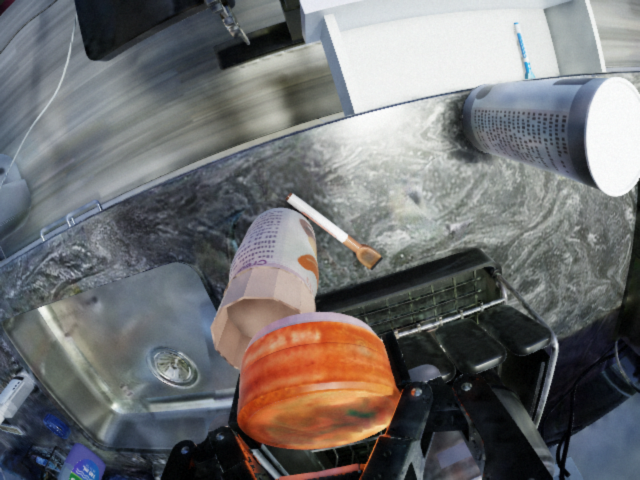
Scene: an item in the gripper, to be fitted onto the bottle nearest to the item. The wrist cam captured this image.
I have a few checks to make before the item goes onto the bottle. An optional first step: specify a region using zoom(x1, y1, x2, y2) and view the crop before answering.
zoom(70, 90, 460, 480)
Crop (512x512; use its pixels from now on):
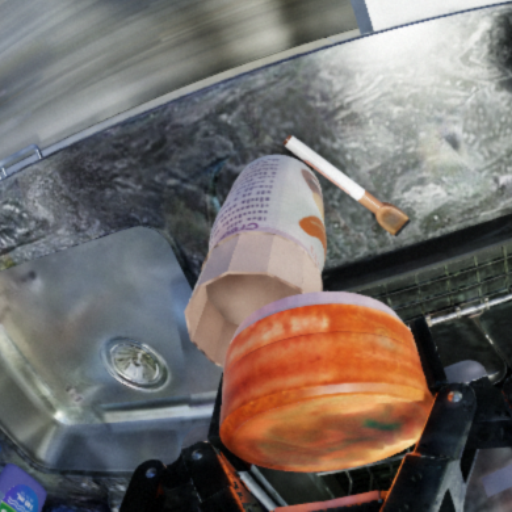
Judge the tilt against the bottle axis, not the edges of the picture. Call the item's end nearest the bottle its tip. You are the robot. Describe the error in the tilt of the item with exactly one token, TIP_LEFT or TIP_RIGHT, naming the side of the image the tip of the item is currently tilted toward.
TIP_LEFT
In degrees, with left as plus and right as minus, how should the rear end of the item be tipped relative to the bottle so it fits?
+6.9°
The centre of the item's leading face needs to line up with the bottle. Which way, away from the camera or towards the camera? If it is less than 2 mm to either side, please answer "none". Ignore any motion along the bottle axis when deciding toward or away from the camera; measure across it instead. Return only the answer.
Away
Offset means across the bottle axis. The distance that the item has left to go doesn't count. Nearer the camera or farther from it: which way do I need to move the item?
Farther from it.
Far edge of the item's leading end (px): (307, 390)
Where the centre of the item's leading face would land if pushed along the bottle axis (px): (318, 303)
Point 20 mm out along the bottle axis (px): (247, 358)
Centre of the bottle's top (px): (252, 328)
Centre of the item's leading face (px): (318, 348)
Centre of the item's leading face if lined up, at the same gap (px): (244, 374)
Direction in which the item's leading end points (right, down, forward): [-0.12, -0.58, 0.81]
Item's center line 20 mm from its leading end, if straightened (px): (319, 386)
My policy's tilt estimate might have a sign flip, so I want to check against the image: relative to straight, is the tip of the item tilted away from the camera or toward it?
The tip is tilted toward the camera.
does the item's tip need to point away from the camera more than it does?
yes
